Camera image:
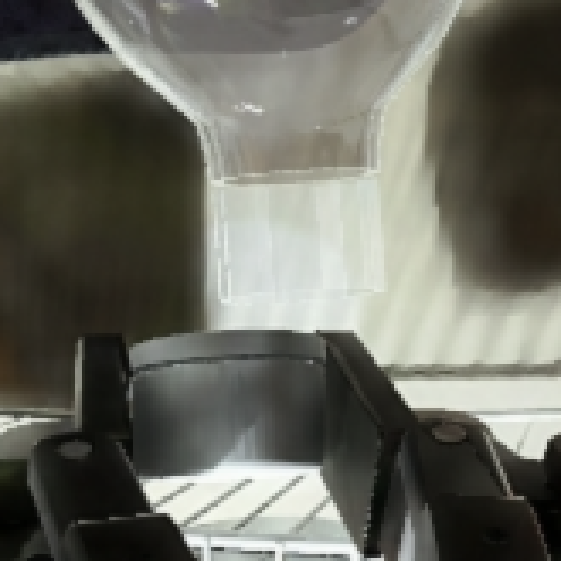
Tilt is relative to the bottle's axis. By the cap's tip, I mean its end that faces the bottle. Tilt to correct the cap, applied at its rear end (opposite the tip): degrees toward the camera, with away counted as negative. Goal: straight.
-15°
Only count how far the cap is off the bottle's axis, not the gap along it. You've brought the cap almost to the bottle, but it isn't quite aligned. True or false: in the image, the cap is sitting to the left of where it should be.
True
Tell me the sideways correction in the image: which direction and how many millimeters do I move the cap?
Right, 12 mm
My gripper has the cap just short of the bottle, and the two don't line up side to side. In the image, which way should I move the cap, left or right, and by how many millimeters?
Right, 12 mm
